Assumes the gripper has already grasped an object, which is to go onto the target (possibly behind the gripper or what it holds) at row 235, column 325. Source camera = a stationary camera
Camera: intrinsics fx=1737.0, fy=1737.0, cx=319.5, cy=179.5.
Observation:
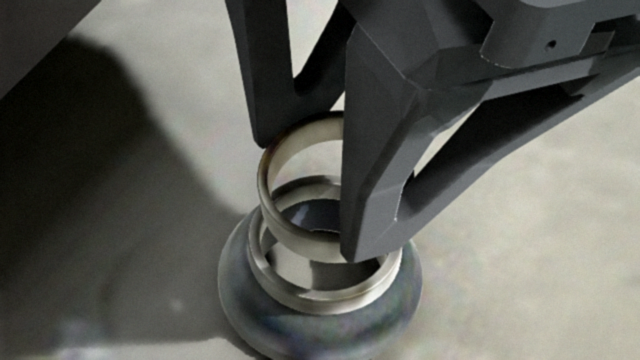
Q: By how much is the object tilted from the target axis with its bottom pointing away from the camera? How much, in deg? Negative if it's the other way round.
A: 4.7
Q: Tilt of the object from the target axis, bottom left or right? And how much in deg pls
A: Right, 5.4 degrees
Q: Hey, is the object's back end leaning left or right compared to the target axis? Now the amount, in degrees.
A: Left, 5.4 degrees
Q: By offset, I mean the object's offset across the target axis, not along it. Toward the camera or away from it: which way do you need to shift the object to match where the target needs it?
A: Toward
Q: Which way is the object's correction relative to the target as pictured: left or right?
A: Left
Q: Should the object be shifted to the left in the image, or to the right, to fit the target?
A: It should be shifted to the left.
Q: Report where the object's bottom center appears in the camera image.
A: x=338, y=196
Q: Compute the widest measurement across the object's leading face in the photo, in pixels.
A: 155 px
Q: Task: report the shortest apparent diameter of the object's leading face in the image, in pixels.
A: 131 px
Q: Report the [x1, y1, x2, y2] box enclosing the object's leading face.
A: [261, 132, 415, 263]
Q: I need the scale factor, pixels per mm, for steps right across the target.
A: 4.4
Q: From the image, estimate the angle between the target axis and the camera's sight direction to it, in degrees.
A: 35.3 degrees
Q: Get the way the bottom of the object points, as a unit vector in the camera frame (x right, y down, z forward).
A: [0.07, 0.54, 0.84]
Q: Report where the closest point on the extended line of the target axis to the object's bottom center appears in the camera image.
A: x=326, y=201
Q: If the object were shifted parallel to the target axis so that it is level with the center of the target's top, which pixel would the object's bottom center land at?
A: x=336, y=231
